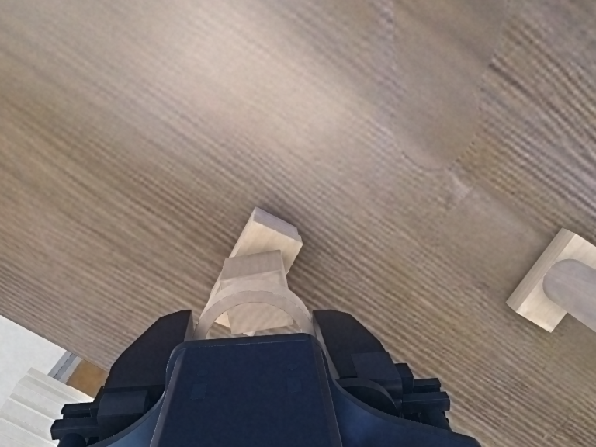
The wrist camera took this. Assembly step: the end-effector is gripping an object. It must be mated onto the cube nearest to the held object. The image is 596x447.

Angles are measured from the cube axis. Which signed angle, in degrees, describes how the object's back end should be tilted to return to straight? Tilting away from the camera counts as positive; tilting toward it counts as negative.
+8.4°
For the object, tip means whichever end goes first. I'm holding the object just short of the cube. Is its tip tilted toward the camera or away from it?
Away from the camera.
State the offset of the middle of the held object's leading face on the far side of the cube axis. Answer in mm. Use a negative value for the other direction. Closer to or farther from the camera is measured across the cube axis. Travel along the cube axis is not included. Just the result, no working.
-9
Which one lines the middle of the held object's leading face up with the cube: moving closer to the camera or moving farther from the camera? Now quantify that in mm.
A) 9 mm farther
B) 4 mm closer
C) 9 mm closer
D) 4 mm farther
A
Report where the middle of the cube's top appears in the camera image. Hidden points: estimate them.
[256, 303]
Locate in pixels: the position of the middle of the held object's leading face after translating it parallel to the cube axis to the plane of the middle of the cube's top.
[258, 284]
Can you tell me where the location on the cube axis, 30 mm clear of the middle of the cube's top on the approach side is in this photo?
[254, 334]
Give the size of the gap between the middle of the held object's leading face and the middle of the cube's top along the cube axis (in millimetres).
49
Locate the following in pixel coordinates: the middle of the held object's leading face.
[256, 335]
